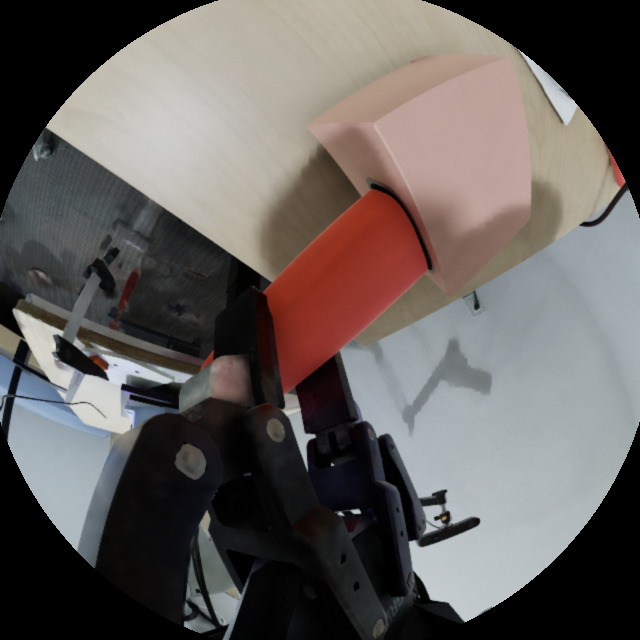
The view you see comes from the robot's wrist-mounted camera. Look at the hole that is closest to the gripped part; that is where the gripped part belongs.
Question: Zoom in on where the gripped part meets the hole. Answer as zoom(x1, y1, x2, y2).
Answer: zoom(200, 130, 470, 400)
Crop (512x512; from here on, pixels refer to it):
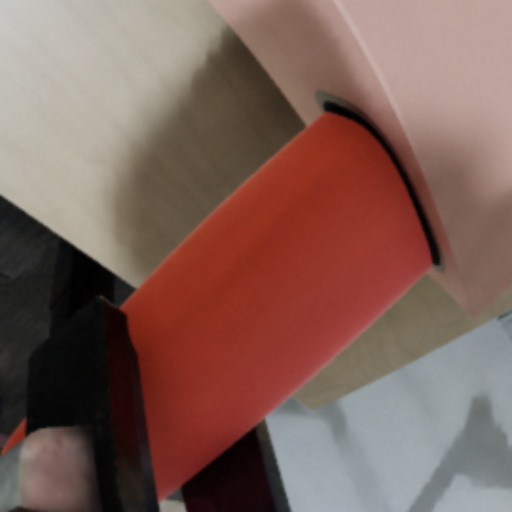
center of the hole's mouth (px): (388, 189)
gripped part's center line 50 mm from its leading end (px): (194, 372)
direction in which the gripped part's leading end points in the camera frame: [0.72, -0.67, -0.19]
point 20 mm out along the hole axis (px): (313, 254)
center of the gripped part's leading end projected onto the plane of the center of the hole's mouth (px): (392, 189)
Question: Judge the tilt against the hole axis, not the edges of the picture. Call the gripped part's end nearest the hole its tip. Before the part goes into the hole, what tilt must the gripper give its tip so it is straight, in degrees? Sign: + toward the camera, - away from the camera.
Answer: +5°
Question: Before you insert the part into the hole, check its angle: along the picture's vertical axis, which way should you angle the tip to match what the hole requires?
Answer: Down
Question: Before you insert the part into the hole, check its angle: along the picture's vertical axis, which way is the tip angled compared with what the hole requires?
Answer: Up
